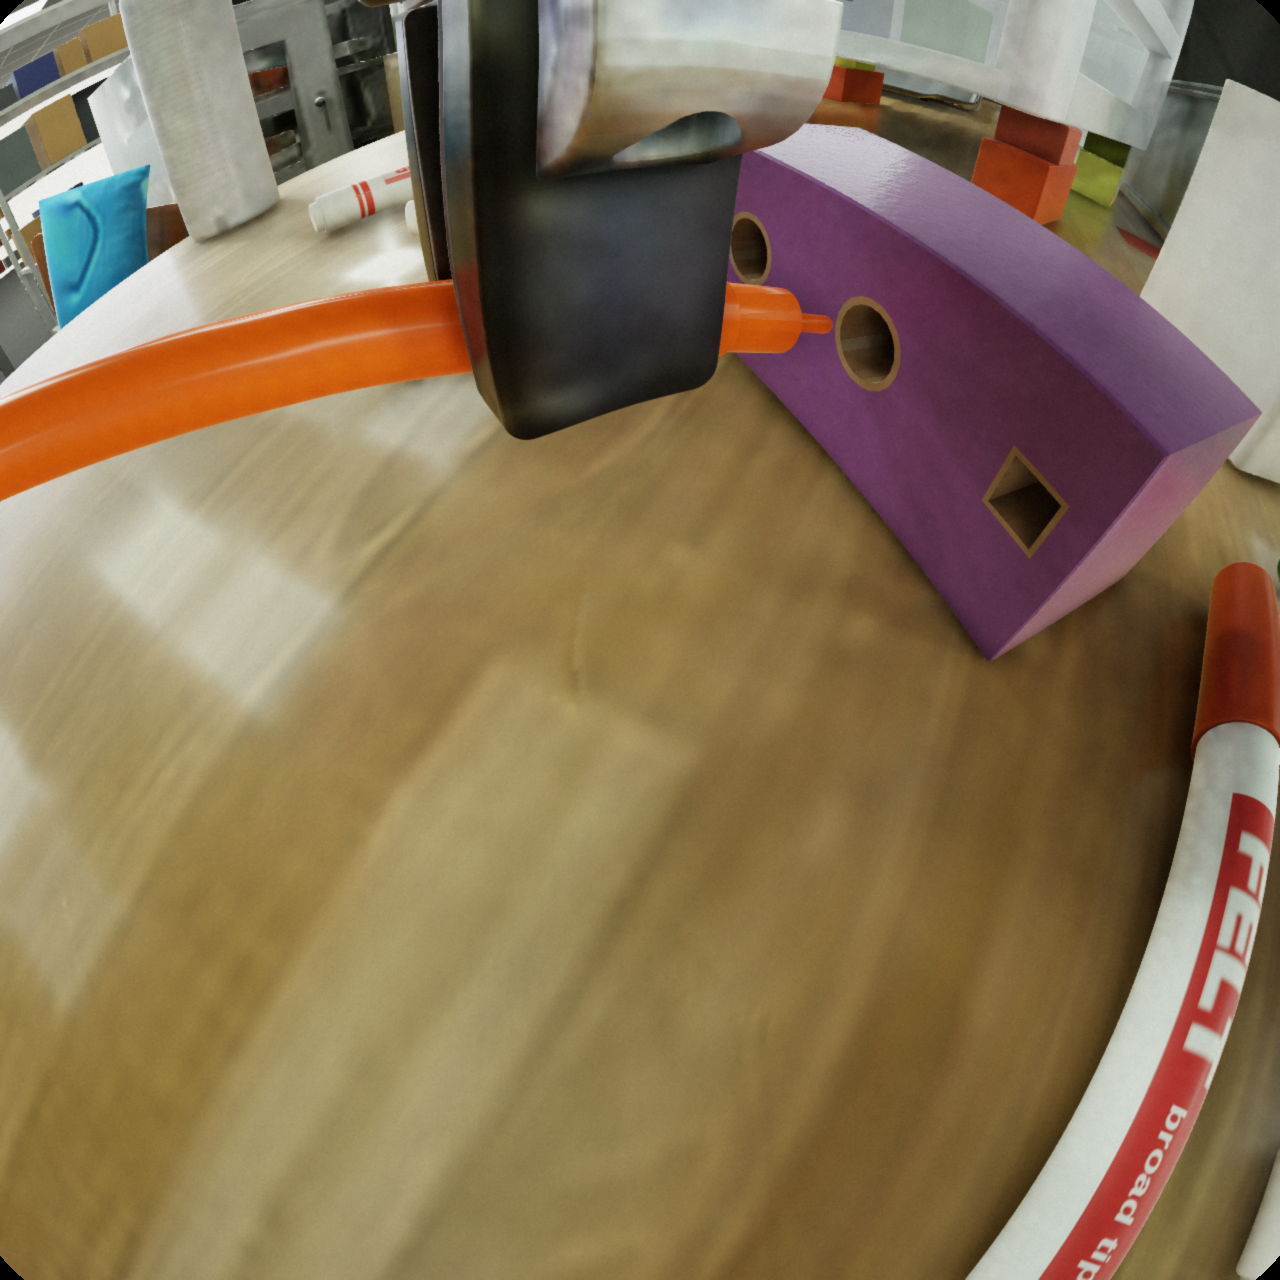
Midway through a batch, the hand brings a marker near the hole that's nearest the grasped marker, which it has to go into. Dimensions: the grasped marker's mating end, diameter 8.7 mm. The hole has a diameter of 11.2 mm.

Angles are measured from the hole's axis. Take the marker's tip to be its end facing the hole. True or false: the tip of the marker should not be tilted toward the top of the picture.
False
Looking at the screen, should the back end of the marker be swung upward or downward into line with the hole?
downward
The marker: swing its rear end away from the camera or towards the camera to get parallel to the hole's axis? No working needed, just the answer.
Away
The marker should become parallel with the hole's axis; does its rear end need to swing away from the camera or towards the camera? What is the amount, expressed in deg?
Away, 11°
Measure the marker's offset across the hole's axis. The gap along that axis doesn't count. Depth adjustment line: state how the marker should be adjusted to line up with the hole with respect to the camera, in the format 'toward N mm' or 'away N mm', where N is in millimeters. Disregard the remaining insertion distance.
toward 3 mm
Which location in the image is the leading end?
(829, 324)
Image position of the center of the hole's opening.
(866, 344)
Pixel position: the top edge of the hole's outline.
(857, 304)
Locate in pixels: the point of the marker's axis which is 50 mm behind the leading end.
(456, 330)
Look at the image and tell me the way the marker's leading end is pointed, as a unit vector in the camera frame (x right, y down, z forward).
[0.86, -0.27, 0.43]
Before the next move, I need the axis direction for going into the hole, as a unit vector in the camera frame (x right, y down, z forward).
[0.91, -0.35, 0.21]
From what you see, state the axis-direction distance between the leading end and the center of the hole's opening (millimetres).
3 mm
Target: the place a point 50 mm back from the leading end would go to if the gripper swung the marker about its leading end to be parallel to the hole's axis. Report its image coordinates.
(458, 412)
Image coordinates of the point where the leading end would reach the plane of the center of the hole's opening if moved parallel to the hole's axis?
(848, 322)
